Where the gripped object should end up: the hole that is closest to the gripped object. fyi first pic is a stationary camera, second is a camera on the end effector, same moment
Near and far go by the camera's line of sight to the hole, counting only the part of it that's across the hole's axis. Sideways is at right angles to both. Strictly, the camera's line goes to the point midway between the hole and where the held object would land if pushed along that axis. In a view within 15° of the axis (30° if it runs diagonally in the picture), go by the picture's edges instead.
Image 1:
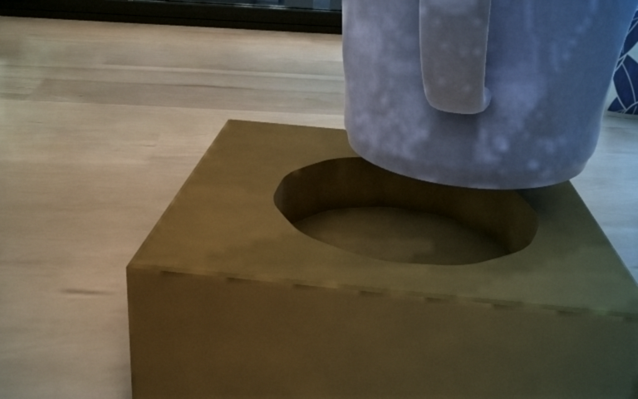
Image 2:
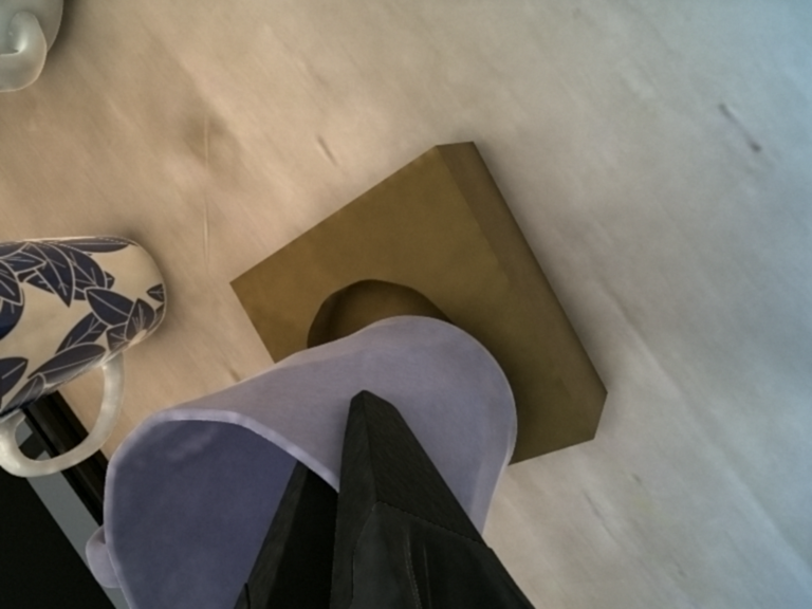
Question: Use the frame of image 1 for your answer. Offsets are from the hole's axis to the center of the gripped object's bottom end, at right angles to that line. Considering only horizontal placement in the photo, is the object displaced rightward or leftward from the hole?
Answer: It's displaced rightward.
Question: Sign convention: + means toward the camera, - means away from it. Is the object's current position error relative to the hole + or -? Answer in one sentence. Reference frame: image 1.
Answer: The error is -.
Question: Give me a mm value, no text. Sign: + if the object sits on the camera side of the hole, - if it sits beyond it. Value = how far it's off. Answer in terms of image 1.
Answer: -18.2
